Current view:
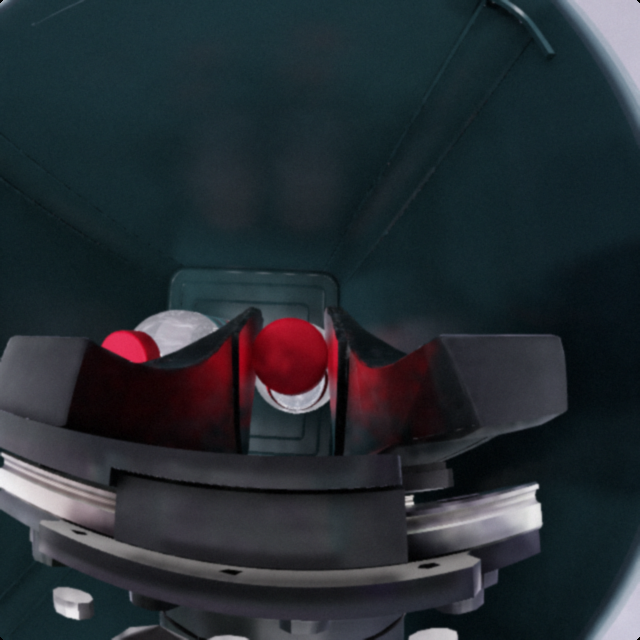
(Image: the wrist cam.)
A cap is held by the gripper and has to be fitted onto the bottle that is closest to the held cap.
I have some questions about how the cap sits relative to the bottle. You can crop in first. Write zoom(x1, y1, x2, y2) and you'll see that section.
zoom(220, 280, 400, 460)
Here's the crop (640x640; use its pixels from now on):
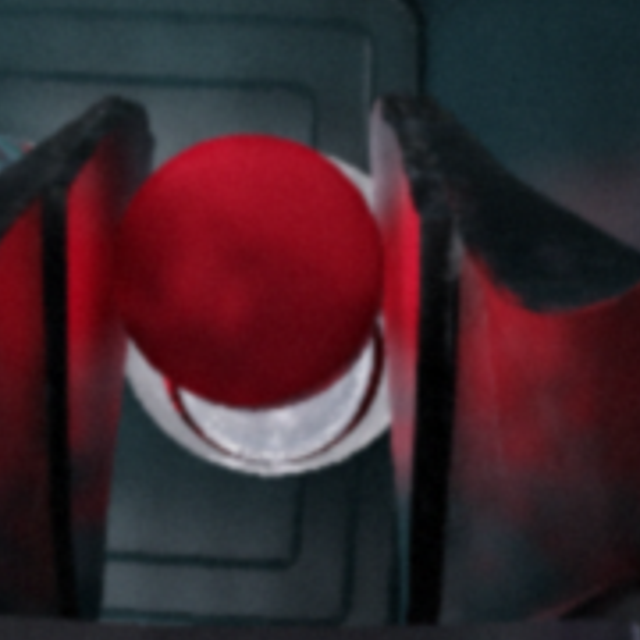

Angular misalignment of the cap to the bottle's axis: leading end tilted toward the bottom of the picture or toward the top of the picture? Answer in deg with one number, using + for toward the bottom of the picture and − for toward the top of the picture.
13.0

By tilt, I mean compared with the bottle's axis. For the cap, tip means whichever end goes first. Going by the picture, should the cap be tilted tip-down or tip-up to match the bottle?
tip-up

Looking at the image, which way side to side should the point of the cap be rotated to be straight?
Left

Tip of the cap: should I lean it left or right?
Left.

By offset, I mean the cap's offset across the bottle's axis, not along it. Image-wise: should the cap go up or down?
Down
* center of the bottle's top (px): [271, 369]
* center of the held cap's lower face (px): [255, 282]
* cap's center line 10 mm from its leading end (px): [248, 269]
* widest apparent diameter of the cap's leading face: 257 px
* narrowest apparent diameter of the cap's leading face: 252 px
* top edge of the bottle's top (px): [271, 273]
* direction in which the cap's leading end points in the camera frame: [0.00, 0.27, 0.96]

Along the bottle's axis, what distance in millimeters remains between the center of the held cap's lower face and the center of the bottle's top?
Unclear when looking along the axis: roughly 0 to 11 mm. A side view would help.
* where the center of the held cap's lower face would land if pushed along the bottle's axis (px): [256, 279]
